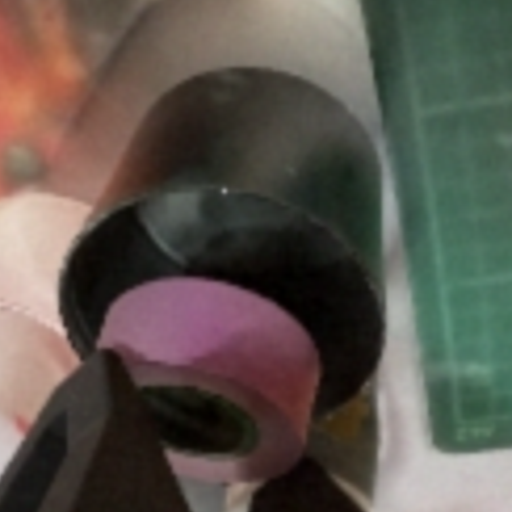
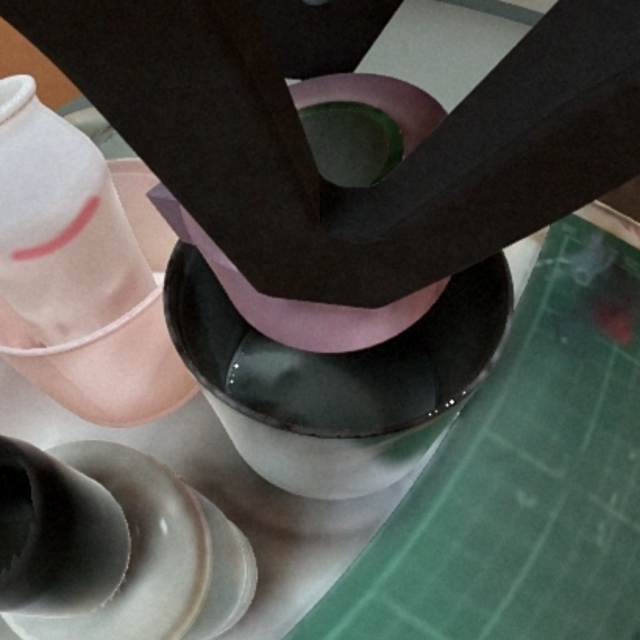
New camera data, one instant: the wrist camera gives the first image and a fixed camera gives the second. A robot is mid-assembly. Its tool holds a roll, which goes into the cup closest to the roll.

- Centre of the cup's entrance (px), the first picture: (218, 325)
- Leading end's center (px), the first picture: (212, 347)
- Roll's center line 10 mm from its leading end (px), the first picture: (200, 390)
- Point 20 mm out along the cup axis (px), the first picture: (200, 397)
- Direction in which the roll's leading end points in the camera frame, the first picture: [0.23, -0.58, 0.78]
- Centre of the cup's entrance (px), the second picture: (339, 261)
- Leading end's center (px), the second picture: (338, 238)
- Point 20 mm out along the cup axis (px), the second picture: (339, 170)
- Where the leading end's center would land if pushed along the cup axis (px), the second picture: (338, 262)
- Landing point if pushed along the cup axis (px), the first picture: (218, 326)

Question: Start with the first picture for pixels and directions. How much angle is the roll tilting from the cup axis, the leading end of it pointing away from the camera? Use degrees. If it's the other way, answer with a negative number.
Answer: -13

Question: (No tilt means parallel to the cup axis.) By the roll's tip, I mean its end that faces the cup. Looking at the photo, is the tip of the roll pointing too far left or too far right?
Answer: It's pointing too far right.

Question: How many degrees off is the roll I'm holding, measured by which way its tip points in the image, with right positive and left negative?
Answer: 2°

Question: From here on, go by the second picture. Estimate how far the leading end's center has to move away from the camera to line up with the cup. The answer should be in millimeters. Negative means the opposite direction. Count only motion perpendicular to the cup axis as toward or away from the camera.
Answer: 0
